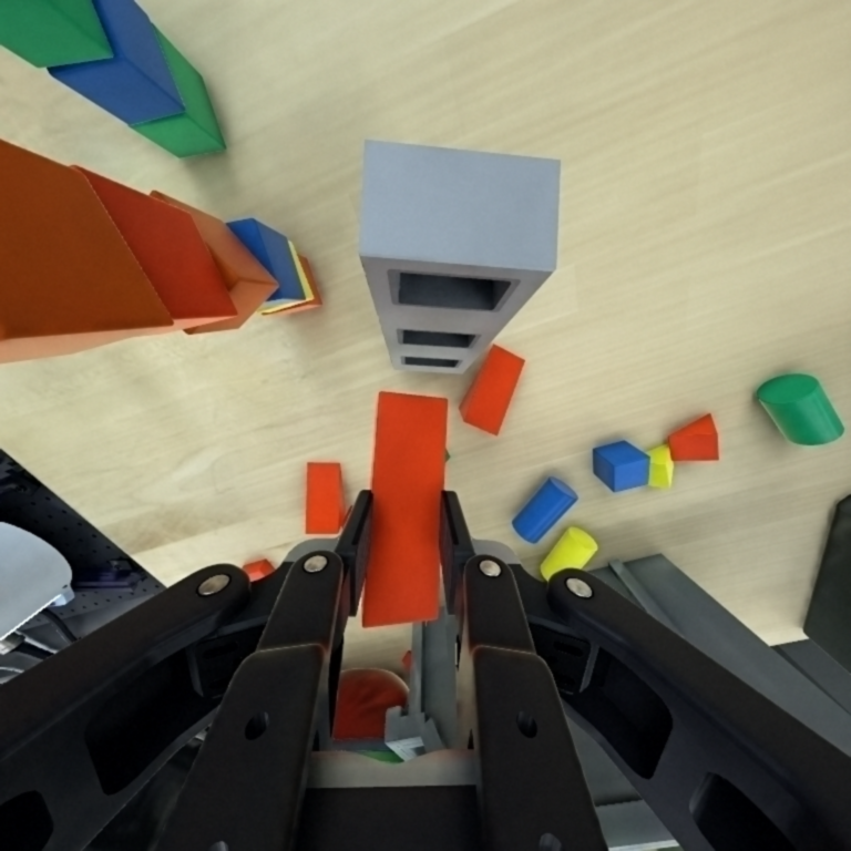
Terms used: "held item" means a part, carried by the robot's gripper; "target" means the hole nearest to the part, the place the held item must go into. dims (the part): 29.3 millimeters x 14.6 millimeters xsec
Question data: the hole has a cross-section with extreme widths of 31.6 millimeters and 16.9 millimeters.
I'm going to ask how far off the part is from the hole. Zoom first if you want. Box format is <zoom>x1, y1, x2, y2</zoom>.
<zoom>200, 270, 600, 670</zoom>
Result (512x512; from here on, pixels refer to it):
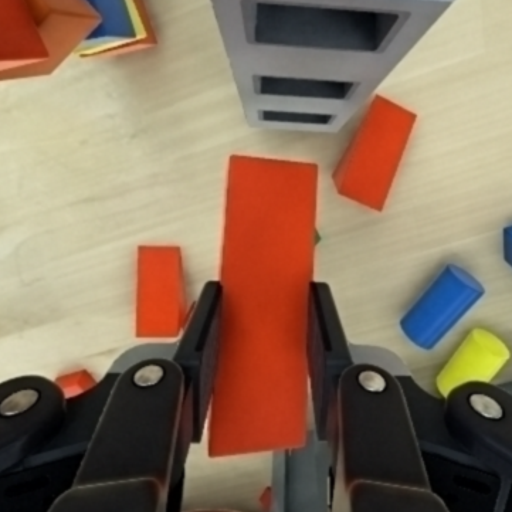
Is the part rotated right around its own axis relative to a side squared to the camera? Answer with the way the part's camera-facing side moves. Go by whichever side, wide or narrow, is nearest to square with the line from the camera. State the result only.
Yes
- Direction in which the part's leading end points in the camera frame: [0.05, -0.99, 0.10]
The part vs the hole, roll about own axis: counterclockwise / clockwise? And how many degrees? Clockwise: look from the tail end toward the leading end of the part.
12° clockwise
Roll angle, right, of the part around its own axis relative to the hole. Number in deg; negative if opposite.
12
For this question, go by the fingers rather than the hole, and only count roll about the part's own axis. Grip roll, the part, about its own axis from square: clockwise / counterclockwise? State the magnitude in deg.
12° clockwise
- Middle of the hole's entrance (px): (304, 88)
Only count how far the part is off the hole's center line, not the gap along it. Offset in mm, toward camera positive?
2.9 mm
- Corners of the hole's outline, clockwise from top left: (258, 76), (354, 82), (343, 99), (260, 93)
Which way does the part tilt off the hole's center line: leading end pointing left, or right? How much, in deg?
0°
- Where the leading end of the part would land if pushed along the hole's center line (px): (275, 83)
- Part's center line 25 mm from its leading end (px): (267, 236)
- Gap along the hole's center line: 27.2 mm
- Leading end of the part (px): (271, 162)
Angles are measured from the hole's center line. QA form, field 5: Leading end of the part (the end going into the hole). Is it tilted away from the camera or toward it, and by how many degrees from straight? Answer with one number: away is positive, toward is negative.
4°
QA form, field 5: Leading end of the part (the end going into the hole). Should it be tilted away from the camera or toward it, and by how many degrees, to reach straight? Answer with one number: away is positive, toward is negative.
-4°
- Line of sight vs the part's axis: 78°
